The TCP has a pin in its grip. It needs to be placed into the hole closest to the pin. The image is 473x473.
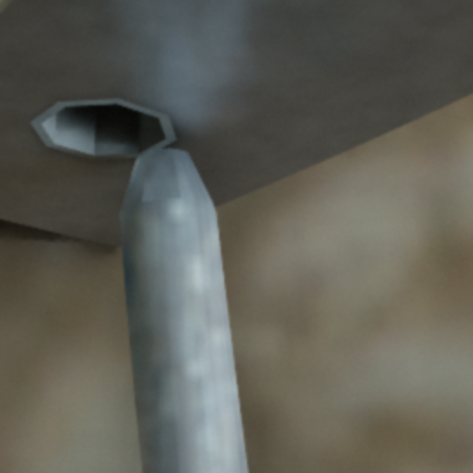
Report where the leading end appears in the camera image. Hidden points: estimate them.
[163, 156]
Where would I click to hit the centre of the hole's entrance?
[104, 131]
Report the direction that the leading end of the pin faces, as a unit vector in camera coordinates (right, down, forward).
[-0.12, -0.86, 0.50]
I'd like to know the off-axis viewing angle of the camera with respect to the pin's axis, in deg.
68°
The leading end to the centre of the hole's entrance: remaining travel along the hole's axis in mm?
1.8 mm
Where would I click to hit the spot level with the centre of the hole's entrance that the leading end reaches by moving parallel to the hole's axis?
[163, 140]
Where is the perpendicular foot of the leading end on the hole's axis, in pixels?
[103, 148]
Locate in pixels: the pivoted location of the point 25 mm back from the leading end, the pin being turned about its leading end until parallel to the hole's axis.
[164, 408]
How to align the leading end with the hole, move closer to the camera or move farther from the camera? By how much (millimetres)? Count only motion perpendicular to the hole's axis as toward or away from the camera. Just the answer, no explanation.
closer, 1.6 mm
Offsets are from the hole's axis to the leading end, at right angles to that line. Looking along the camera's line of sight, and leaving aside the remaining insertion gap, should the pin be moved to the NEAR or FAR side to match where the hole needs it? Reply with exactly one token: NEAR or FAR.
NEAR
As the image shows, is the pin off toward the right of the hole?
Yes
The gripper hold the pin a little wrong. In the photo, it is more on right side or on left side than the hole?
Right side
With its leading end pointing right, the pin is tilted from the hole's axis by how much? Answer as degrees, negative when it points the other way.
-5
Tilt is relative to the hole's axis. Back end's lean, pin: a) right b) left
a
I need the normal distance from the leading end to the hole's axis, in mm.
6.2 mm
